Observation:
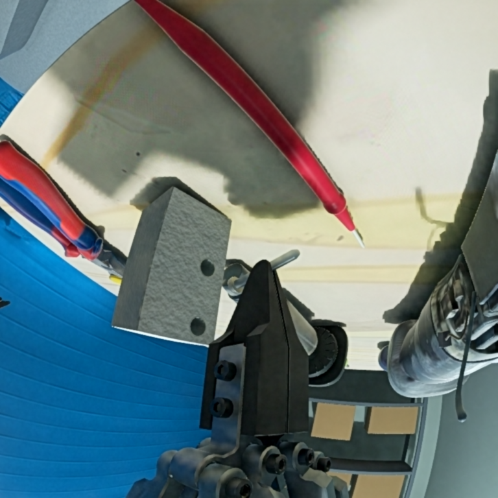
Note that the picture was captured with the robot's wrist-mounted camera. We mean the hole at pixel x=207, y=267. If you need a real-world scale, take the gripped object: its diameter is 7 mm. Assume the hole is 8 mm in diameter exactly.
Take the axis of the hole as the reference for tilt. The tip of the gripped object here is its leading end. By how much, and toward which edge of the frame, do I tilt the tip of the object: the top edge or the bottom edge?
15° toward the top edge

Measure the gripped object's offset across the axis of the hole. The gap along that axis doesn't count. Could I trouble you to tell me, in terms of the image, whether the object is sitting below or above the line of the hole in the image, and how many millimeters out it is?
Below, 10 mm

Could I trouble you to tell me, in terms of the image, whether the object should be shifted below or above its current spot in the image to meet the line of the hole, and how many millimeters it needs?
Above, 10 mm

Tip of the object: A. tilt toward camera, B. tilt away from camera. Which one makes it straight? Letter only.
B

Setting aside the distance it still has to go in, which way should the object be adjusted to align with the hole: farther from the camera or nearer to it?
Farther
